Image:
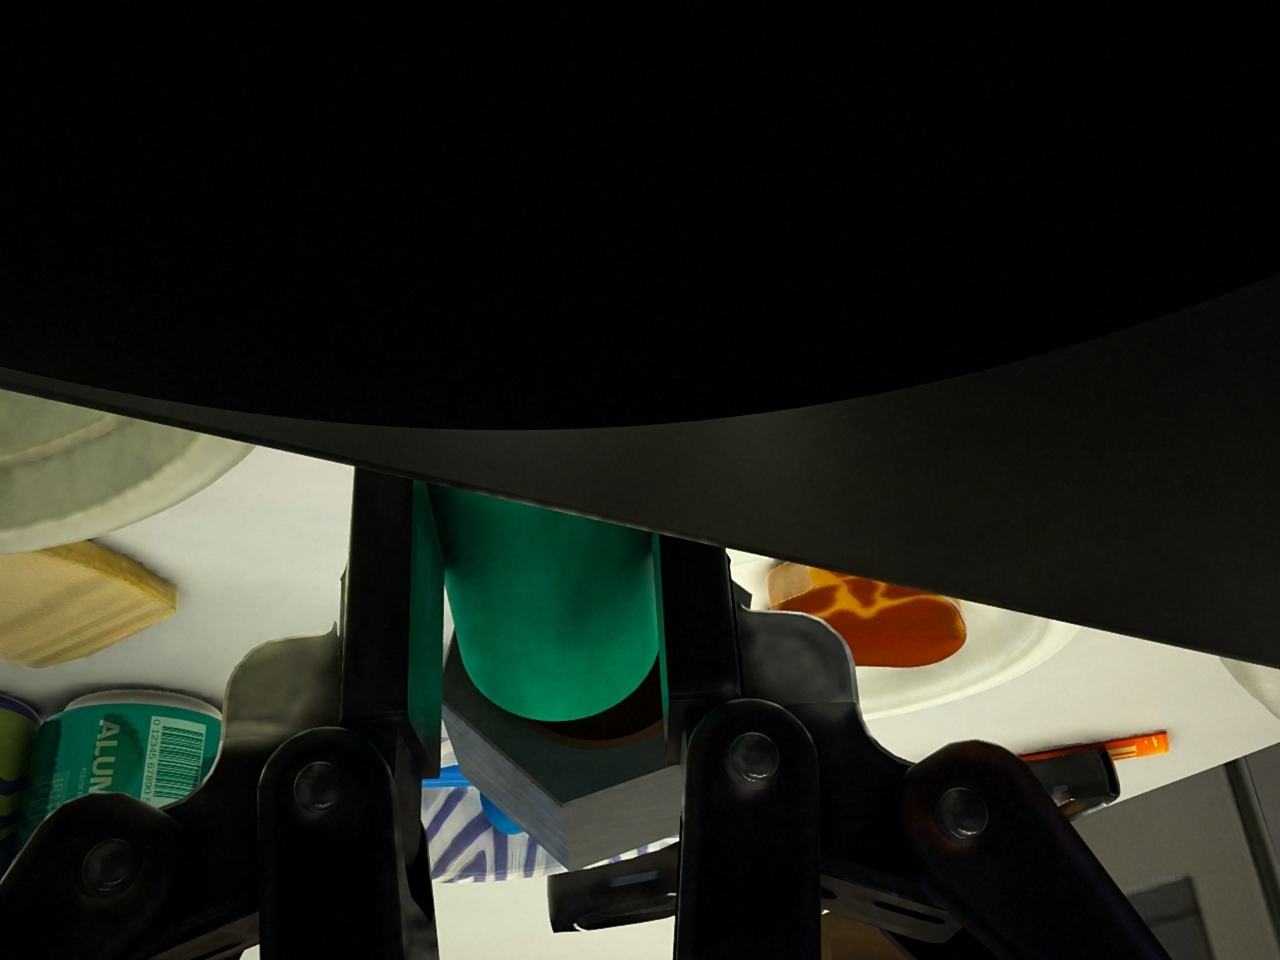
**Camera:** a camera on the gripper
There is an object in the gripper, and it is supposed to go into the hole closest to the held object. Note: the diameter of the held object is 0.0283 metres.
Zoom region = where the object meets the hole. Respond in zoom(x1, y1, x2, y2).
zoom(290, 450, 740, 900)
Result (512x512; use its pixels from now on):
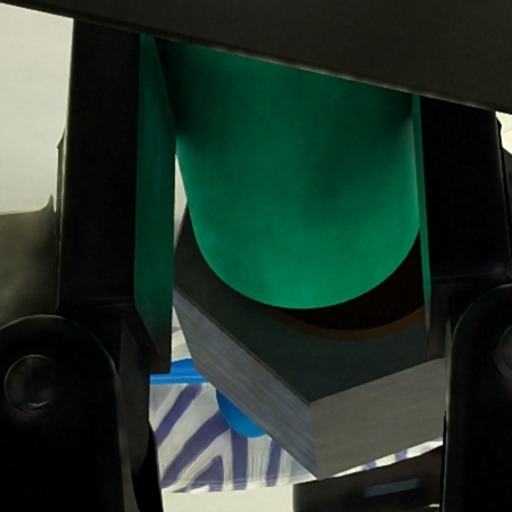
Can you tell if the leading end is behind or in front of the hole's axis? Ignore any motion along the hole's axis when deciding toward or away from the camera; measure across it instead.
in front
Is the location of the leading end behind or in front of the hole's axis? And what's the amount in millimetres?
in front, 3 mm
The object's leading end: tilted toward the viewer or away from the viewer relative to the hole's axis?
toward
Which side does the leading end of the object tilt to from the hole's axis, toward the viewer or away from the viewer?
toward
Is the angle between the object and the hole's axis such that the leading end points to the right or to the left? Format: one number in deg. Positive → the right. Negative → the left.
1
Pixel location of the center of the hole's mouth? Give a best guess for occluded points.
(349, 219)
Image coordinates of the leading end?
(307, 209)
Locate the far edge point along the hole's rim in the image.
(342, 117)
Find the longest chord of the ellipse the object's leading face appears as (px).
229 px
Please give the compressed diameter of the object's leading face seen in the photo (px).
191 px
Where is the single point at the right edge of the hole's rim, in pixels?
(464, 211)
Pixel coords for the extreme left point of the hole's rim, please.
(234, 227)
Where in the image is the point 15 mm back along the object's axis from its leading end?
(299, 138)
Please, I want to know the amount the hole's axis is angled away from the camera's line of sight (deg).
23°
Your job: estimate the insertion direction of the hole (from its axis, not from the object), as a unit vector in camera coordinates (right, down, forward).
[-0.02, 0.51, 0.86]
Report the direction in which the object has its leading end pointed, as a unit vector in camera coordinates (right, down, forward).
[0.02, 0.64, 0.76]
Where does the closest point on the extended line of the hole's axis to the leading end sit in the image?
(348, 180)
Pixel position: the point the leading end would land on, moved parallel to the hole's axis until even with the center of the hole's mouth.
(311, 246)
